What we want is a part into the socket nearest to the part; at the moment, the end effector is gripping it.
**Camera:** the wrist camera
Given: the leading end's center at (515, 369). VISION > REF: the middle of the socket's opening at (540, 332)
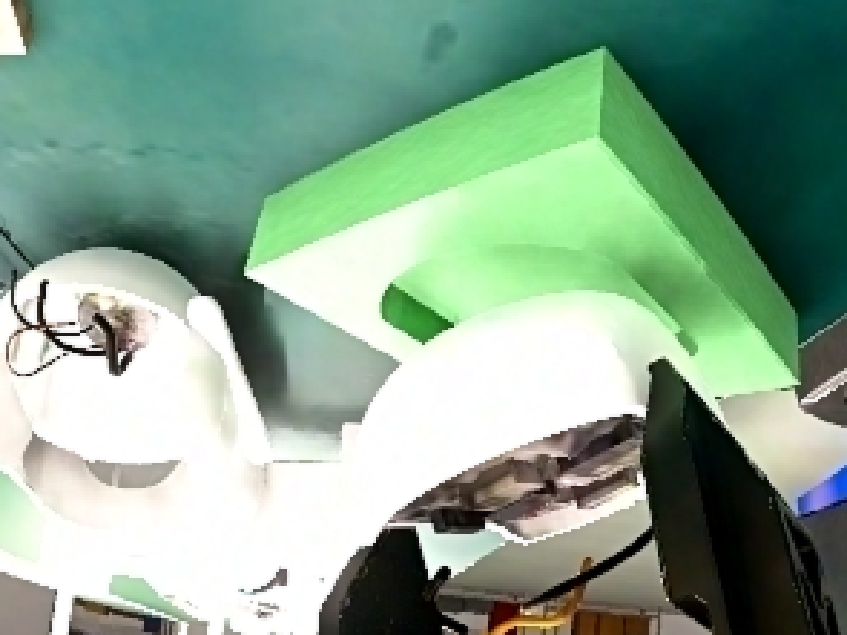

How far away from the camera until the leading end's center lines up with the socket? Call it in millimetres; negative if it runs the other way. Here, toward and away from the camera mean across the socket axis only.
24.6
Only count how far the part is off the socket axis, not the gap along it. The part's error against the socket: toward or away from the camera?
Toward
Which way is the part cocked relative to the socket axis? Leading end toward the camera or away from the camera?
away
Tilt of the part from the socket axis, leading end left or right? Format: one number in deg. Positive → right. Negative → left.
-24
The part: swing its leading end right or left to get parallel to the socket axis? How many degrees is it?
right, 24°
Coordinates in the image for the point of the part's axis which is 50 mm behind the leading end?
(596, 592)
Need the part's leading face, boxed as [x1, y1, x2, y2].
[374, 286, 651, 434]
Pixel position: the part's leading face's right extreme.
(649, 331)
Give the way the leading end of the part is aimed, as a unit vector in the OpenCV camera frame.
[-0.33, -0.90, 0.30]
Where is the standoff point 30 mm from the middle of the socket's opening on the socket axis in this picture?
(529, 444)
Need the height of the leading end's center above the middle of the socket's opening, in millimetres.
21.4 mm
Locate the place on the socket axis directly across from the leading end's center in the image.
(532, 411)
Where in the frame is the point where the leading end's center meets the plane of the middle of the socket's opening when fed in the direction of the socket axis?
(525, 282)
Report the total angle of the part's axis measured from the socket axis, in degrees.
24°
